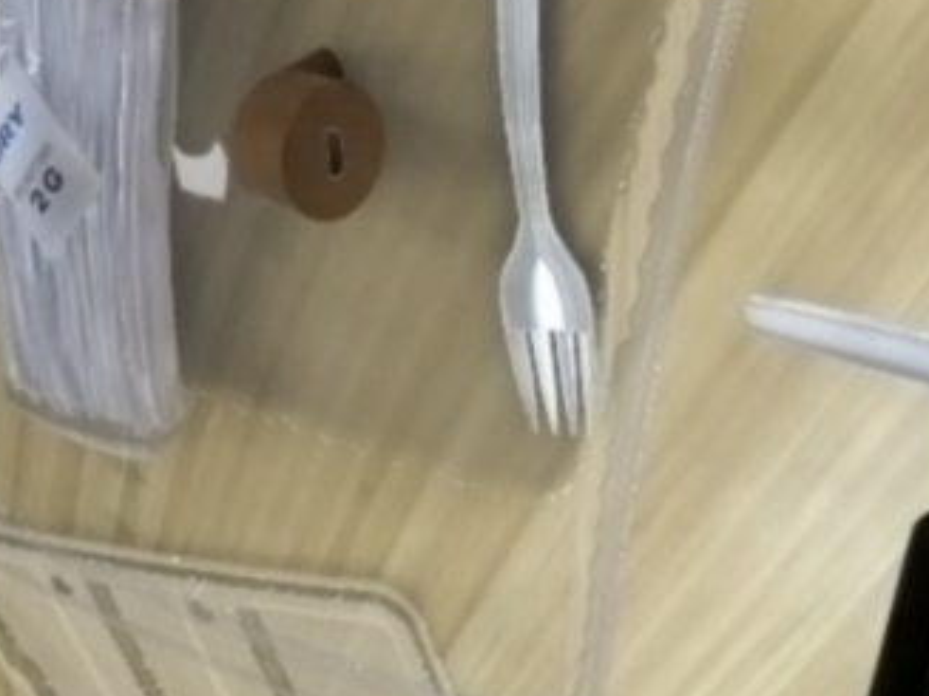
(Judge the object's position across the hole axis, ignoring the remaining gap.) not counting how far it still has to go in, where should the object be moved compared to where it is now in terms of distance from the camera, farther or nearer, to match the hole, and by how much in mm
nearer, 9.2 mm
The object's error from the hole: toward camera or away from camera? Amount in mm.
Away from camera, 9.2 mm.
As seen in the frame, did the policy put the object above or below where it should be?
Below
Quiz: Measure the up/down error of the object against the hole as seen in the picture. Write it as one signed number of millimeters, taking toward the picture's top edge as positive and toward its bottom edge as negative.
-8.5 mm
